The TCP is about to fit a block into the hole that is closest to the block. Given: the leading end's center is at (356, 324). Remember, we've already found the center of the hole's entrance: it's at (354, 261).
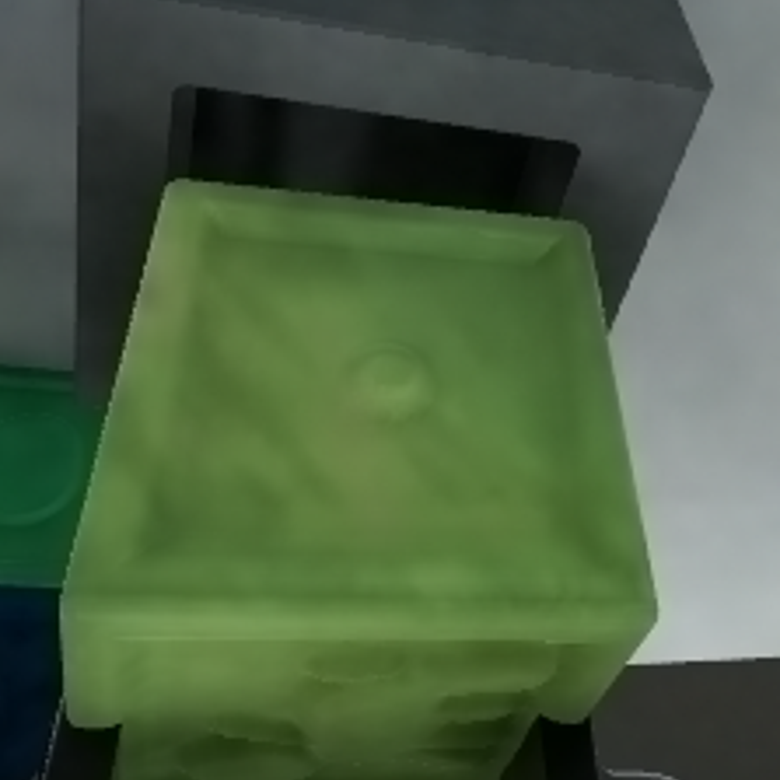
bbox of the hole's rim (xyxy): [151, 80, 583, 400]
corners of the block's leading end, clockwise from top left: (165, 169), (588, 216), (497, 439), (155, 418)
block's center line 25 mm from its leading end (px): (349, 484)
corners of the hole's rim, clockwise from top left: (171, 80), (583, 144), (493, 400), (151, 366)
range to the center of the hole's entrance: 15.9 cm
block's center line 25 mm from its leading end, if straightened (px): (346, 474)
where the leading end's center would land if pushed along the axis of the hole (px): (359, 276)

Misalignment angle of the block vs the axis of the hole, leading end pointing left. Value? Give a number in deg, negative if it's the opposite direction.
1

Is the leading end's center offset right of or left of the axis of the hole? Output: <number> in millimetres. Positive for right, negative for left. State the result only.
1.0

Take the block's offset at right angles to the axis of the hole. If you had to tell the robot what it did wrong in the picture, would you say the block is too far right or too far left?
I'd say it's too far right.

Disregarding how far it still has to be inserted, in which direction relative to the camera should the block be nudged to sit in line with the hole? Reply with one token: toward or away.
toward

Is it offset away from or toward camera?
Away

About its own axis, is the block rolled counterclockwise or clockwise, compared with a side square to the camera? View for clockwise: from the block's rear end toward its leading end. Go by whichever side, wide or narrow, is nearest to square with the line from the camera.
clockwise

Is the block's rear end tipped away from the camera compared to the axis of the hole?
yes

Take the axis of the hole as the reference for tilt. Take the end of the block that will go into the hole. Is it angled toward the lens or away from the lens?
Toward the lens
